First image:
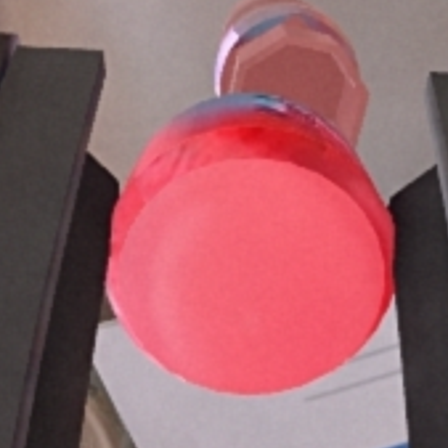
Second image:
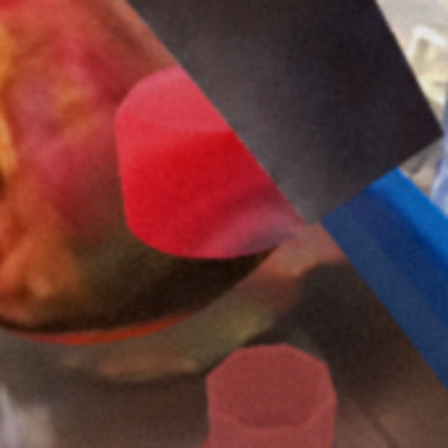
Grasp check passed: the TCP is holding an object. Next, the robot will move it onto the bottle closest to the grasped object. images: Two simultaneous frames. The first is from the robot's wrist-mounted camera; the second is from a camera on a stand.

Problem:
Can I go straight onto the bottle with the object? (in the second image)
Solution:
Not yet. Shift the object 8 mm right and 6 mm towards the camera. Then push it straight on.
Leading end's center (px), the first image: (249, 212)
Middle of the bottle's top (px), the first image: (298, 106)
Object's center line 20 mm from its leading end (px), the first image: (251, 289)
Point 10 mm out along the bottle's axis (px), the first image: (304, 120)
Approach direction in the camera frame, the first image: [-0.03, -0.23, 0.97]
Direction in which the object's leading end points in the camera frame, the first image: [-0.02, -0.24, 0.97]
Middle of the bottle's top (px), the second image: (270, 387)
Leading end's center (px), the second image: (219, 206)
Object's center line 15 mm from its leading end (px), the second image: (215, 120)
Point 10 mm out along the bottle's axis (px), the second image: (270, 346)
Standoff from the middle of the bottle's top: 34 mm
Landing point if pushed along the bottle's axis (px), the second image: (226, 364)
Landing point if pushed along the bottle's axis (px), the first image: (246, 138)
